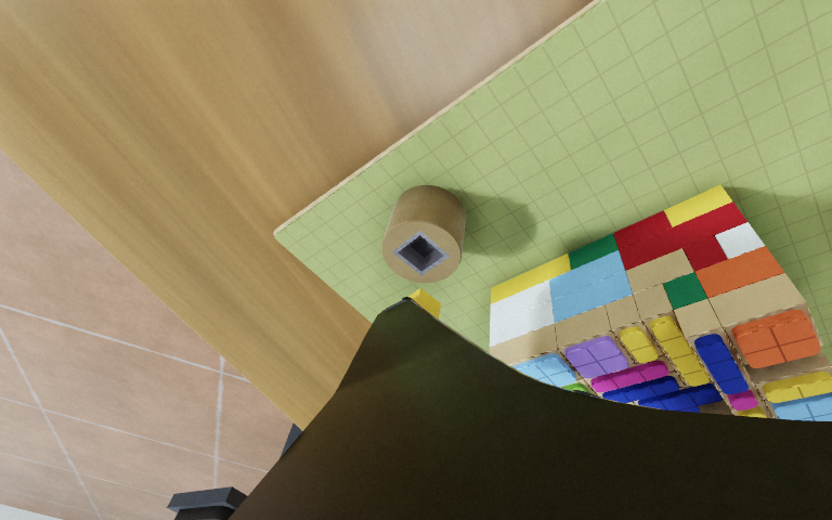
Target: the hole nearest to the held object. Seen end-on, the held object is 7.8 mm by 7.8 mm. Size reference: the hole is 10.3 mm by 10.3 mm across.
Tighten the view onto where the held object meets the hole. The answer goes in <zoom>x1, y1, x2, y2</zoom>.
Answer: <zoom>370, 210, 510, 350</zoom>
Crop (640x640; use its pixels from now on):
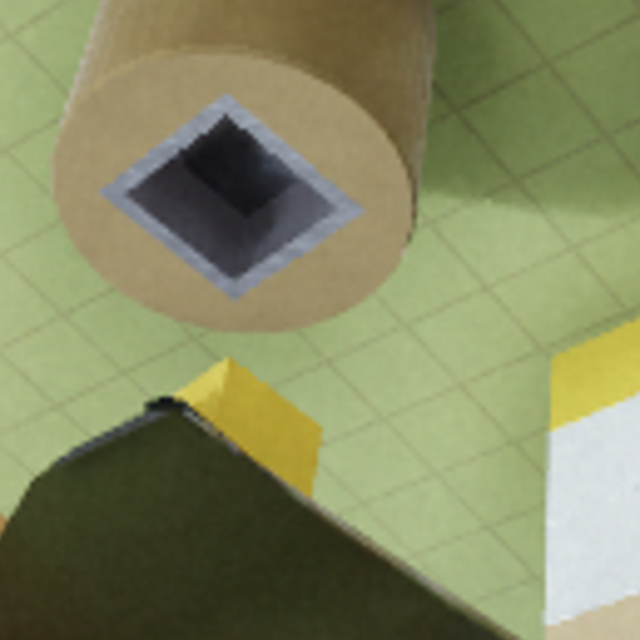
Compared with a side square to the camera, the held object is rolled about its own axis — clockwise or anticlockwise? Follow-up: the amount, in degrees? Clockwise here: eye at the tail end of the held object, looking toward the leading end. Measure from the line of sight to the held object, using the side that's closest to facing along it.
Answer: Clockwise, 34 deg
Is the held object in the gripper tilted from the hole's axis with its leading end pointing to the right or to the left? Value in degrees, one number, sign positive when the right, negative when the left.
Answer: 0
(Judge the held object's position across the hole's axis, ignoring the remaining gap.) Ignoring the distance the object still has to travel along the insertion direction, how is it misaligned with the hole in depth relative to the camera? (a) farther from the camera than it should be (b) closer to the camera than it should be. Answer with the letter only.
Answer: a
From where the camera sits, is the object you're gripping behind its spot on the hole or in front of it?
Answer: Behind
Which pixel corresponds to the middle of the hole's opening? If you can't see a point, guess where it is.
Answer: x=230, y=201
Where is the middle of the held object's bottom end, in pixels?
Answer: x=233, y=420
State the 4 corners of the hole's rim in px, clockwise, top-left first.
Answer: x=123, y=194, x=227, y=115, x=338, y=209, x=233, y=281
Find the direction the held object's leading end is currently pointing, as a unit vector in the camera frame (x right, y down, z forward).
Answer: [0.16, -0.65, 0.74]
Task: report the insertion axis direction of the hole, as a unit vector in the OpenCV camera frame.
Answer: [0.15, -0.65, 0.75]
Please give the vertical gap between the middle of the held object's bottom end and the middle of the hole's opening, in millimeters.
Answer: 18 mm
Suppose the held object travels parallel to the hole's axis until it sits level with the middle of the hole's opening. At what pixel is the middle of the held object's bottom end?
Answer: x=270, y=235
